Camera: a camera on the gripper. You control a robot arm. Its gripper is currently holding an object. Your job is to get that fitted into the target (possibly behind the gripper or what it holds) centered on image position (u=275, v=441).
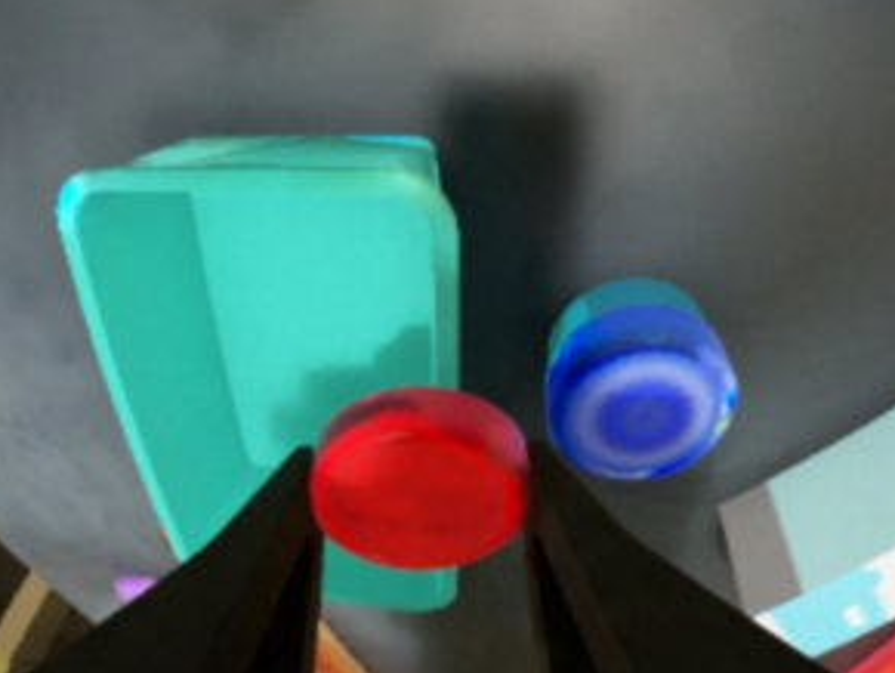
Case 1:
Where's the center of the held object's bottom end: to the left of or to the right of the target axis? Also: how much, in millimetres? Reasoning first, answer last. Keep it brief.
Leading end at (420, 465), target at (275, 441)
Gap along the axis ≈ 8.6 mm
Pushed straight in, it lands at (426, 430)
Its miss has a component of 141.8 px right
Scale that way ≈ 5.55 px/mm
Offset = 141.8 / 5.55 = 25.5 mm
Final answer: Right, 25.5 mm
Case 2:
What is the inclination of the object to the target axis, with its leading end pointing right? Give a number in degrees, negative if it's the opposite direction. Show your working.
Leading end at (420, 465)
10 mm back along its center line: (421, 511)
If it were straight, that would be at (412, 510)
The difference has a component of 8.1 px right
At about 6.43 px/mm, that's 8.1 / 6.43 = 1.3 mm
Its back end leans asin(1.3 / 10) = 7° that way, so its leading end points left
Final answer: -7
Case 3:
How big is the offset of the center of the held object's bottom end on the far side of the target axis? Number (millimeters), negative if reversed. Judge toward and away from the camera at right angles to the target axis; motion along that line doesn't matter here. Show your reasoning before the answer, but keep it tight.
Leading end at (420, 465), target at (275, 441)
Gap along the axis ≈ 8.6 mm
Pushed straight in, it lands at (426, 430)
Its miss has a component of 53.9 px to the near side
Scale that way ≈ 3.83 px/mm
Offset = 53.9 / 3.83 = 14.1 mm
Final answer: -14.1
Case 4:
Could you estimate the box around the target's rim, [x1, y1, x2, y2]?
[66, 189, 441, 604]
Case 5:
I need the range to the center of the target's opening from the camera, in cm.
13.1 cm
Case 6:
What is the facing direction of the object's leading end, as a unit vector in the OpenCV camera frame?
[-0.02, -0.46, 0.89]
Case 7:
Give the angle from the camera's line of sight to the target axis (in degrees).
48°
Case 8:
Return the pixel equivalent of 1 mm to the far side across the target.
3.6
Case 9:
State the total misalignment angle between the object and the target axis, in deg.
7°
